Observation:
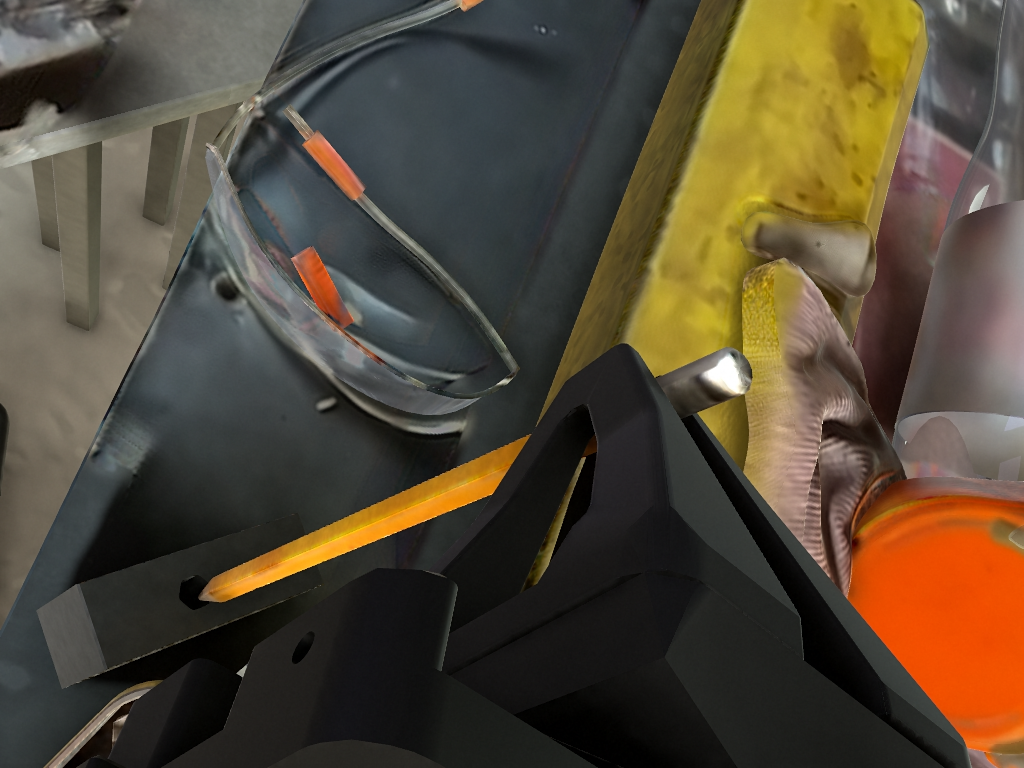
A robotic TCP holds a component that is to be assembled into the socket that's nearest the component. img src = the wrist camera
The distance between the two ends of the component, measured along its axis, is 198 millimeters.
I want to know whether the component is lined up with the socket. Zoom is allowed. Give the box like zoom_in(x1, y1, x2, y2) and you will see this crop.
zoom_in(150, 560, 250, 660)
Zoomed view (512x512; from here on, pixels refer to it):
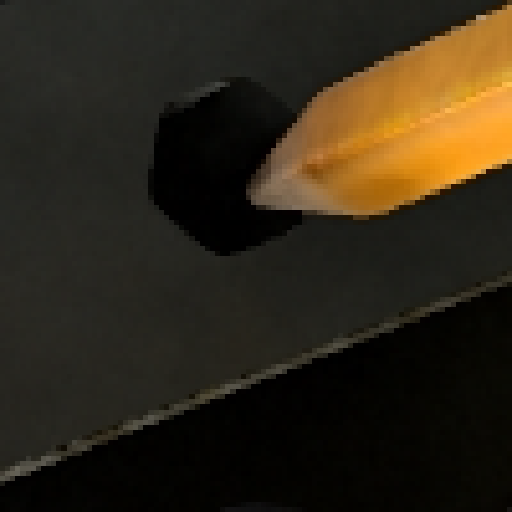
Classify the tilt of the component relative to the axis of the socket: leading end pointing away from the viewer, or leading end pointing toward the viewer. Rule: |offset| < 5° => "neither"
neither
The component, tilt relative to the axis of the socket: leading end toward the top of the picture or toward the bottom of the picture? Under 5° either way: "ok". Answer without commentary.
ok
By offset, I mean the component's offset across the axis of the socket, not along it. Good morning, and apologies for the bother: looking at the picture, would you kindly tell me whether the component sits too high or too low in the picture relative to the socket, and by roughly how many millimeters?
Too low, by 1.9 mm
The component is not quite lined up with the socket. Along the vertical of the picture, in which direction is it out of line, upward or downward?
Downward
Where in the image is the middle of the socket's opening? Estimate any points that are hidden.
(233, 165)
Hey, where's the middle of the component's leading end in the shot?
(251, 194)
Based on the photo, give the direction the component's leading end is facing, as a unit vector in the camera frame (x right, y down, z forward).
[-0.62, 0.32, 0.71]
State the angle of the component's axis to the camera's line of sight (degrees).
23.8°
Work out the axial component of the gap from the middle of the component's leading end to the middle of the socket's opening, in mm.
1.8 mm
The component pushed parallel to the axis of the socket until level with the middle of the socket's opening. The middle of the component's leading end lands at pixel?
(238, 200)
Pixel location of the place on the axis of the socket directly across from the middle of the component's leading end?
(245, 159)
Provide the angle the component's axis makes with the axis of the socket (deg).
1.5°
